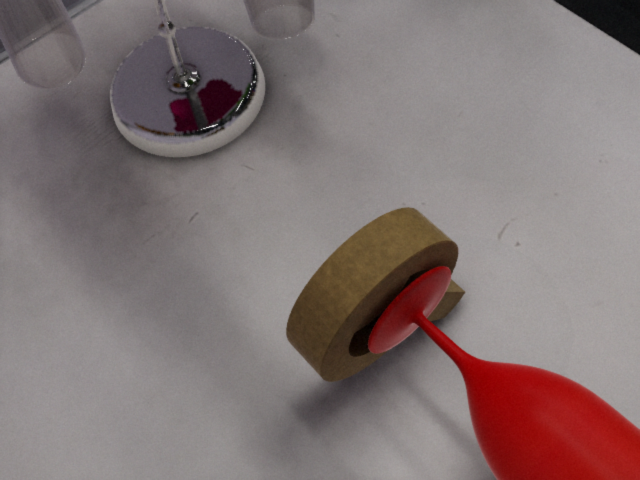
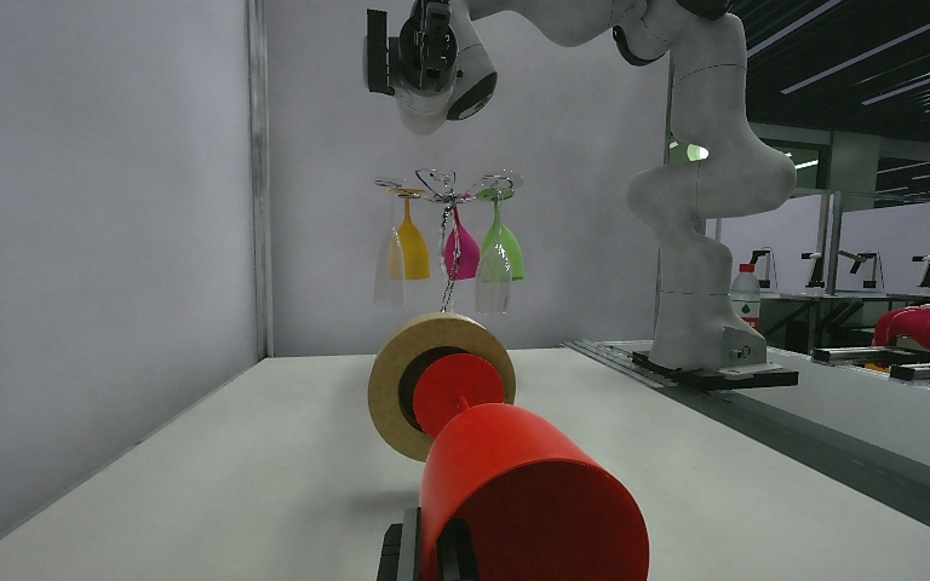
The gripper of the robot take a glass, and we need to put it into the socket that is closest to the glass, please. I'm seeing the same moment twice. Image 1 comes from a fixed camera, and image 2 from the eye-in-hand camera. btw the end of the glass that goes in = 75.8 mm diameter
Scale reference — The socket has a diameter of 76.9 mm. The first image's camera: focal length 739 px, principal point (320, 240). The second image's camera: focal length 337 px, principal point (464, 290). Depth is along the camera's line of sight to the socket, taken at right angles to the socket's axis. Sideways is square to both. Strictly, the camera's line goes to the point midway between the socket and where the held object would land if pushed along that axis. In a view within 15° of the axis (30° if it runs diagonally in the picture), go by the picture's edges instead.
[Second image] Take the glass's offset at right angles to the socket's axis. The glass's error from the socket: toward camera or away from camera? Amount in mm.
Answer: Away from camera, 9.0 mm.
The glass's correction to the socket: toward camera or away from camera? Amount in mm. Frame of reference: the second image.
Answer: Toward camera, 9.0 mm.
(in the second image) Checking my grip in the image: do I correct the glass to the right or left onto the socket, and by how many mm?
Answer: Left, 9.3 mm
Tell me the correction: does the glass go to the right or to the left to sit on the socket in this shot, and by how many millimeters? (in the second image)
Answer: To the left, 9.3 millimeters
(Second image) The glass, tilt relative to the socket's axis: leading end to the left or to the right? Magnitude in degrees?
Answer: 1° left
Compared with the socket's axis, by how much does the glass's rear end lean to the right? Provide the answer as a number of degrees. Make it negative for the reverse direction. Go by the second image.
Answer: 1
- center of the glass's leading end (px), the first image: (408, 309)
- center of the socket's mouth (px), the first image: (392, 313)
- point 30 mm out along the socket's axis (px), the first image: (424, 345)
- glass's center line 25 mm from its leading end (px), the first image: (436, 334)
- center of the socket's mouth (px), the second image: (444, 391)
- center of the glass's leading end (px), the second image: (459, 398)
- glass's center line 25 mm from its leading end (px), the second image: (465, 410)
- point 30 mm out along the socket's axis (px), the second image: (449, 406)
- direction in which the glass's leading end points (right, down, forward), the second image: [-0.19, -0.05, 0.98]
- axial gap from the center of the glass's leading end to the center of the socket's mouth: 3.5 mm
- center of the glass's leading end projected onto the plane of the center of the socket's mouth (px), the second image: (458, 396)
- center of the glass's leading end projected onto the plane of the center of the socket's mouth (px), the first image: (405, 305)
